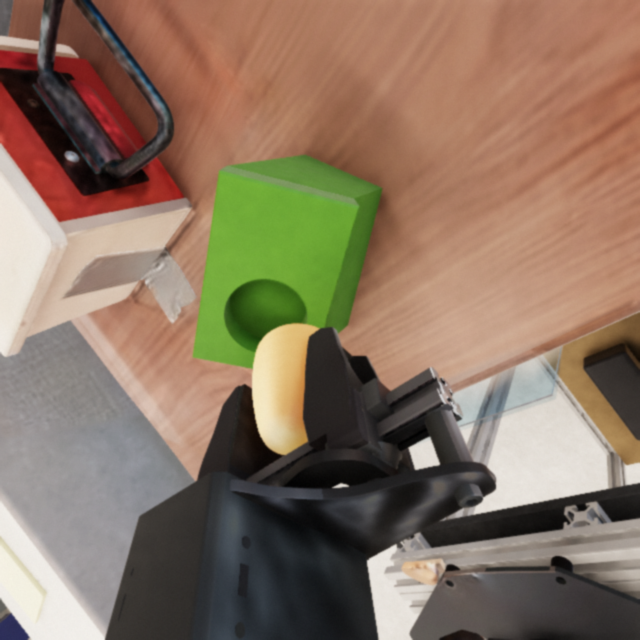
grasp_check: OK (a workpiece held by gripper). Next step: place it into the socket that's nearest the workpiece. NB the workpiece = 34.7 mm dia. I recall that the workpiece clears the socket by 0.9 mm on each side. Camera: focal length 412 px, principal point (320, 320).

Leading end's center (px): (300, 361)
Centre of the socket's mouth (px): (266, 317)
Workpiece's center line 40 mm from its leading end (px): (286, 435)
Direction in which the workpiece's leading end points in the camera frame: [0.06, -0.48, 0.88]
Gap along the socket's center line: 26.5 mm
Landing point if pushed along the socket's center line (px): (300, 330)
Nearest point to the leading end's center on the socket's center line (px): (260, 347)

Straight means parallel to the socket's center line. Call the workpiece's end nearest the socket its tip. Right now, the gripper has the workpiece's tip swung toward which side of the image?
Right

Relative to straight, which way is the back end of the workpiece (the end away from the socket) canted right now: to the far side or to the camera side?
Far side

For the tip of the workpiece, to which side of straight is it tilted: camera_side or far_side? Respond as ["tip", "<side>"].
["tip", "camera_side"]

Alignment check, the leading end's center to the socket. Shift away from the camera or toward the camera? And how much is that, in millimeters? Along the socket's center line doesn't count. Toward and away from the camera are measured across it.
Toward, 4.6 mm
